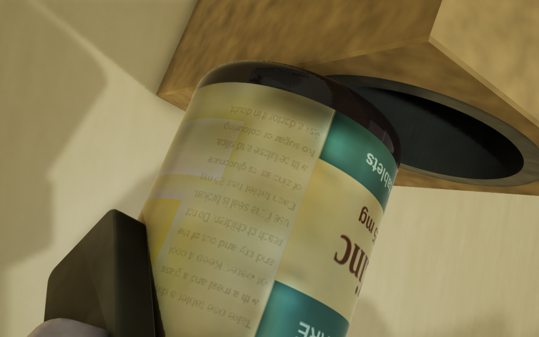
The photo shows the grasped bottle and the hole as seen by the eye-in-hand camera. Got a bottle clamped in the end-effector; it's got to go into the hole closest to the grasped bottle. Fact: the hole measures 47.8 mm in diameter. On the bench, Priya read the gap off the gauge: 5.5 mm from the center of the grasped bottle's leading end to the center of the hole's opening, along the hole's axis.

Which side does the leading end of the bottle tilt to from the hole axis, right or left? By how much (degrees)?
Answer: Left, 1°
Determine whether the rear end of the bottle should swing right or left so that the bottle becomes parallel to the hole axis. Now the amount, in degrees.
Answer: Left, 1°
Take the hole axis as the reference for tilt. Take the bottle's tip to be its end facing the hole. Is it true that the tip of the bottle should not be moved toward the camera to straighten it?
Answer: No
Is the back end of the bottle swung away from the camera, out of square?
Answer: No
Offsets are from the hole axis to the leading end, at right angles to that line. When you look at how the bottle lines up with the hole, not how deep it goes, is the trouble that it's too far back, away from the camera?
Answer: No
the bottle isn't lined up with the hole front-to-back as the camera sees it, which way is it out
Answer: forward, toward the camera
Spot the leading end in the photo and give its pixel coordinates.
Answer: [301, 115]
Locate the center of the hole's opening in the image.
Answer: [413, 136]
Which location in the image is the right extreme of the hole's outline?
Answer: [516, 173]
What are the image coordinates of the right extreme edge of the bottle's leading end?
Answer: [399, 148]
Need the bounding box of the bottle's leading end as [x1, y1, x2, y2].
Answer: [206, 54, 401, 164]
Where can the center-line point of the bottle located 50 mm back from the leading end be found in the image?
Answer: [218, 334]
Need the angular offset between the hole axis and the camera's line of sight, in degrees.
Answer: 72°
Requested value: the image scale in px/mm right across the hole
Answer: 4.5
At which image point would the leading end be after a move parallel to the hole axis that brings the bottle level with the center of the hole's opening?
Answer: [310, 93]
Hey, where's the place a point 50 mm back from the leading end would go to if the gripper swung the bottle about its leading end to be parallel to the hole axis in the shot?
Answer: [216, 332]
